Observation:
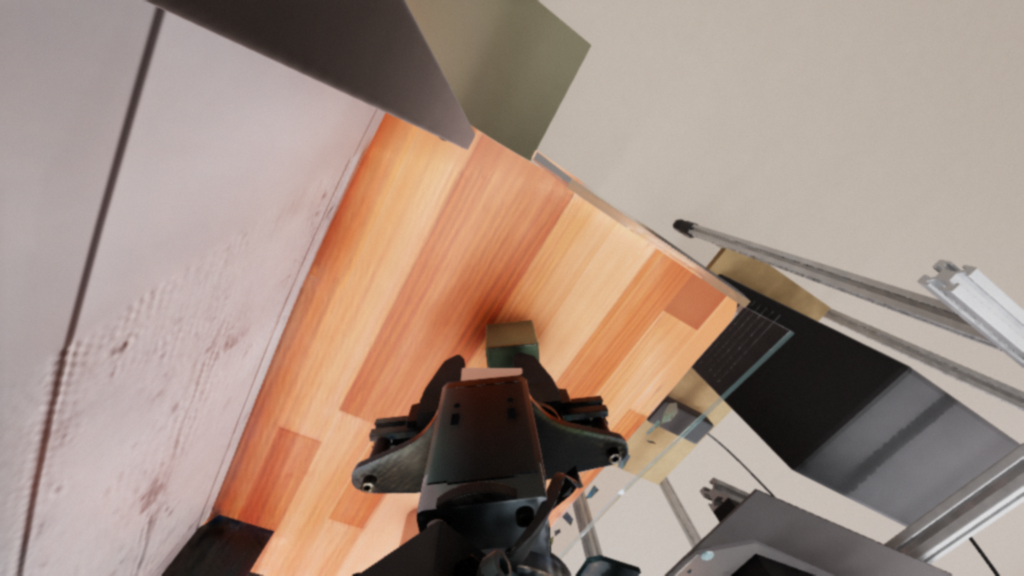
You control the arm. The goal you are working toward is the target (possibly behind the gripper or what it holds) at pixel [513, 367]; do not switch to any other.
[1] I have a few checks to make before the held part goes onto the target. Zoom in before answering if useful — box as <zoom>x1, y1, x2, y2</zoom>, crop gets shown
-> <zoom>420, 290, 600, 470</zoom>
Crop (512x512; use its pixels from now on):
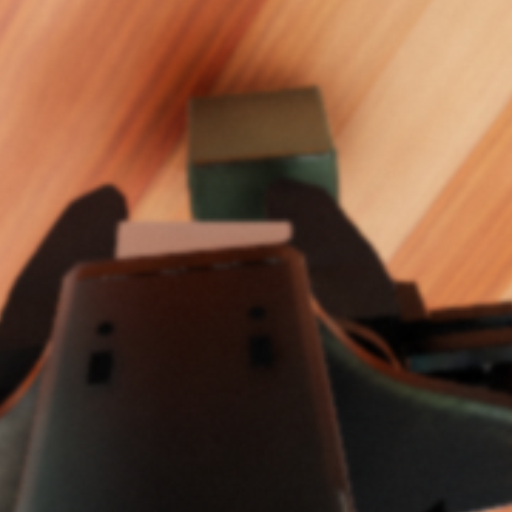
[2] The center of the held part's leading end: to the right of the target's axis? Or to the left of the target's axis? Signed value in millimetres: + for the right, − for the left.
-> -13.1
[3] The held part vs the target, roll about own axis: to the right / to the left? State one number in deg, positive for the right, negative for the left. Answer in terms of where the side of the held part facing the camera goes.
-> 8
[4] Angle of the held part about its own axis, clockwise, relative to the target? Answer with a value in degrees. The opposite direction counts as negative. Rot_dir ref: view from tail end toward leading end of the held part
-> 8
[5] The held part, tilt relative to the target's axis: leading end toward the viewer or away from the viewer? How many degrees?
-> 0 degrees
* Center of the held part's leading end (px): (202, 287)
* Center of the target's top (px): (267, 221)
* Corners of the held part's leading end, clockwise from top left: (118, 217), (290, 218), (279, 352), (117, 353)
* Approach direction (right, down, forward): [-0.06, -0.36, 0.93]
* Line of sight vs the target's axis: 35 degrees
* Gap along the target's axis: 19.6 mm
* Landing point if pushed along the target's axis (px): (201, 223)
